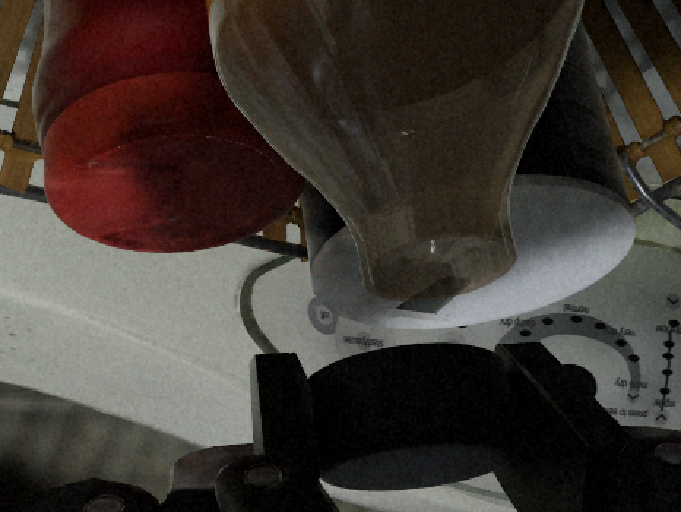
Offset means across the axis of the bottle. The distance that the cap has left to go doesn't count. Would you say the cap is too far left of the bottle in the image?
Yes
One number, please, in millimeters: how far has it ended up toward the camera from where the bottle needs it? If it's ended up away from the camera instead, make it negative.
+18.4 mm
